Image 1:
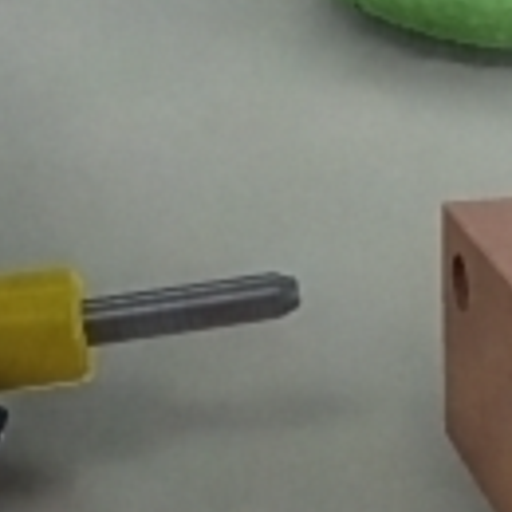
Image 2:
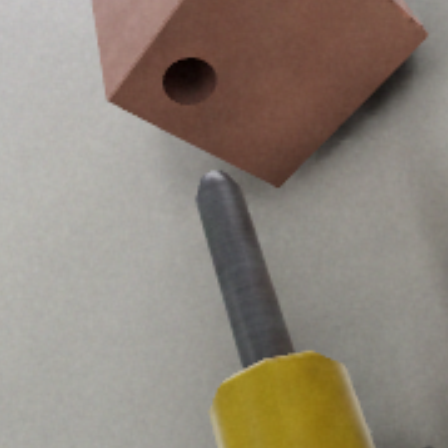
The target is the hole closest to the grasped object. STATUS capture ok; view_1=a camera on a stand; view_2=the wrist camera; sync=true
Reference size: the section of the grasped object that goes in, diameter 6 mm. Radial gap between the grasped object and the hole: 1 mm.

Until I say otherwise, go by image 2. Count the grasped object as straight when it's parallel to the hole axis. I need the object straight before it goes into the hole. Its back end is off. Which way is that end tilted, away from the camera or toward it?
Away from the camera.
